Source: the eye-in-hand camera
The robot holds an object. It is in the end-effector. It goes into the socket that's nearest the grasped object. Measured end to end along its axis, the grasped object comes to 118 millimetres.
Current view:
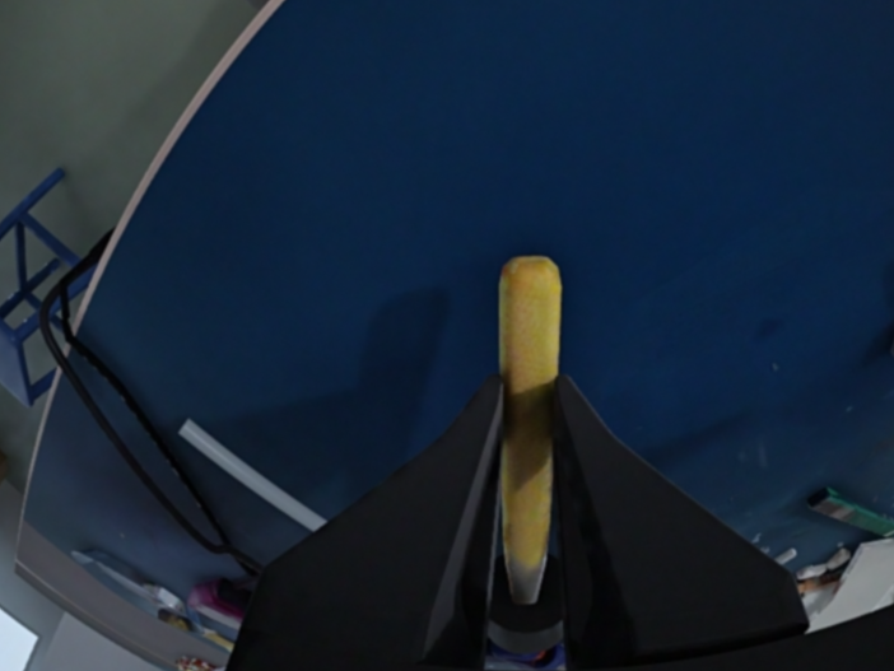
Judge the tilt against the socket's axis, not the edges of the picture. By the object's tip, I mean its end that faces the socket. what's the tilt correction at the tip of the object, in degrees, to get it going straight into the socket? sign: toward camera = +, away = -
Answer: -13°

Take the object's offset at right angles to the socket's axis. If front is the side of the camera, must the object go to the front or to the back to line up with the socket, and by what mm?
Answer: To the back, 4.6 mm.

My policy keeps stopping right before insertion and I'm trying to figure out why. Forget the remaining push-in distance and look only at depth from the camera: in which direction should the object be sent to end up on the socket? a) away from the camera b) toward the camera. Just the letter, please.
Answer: a
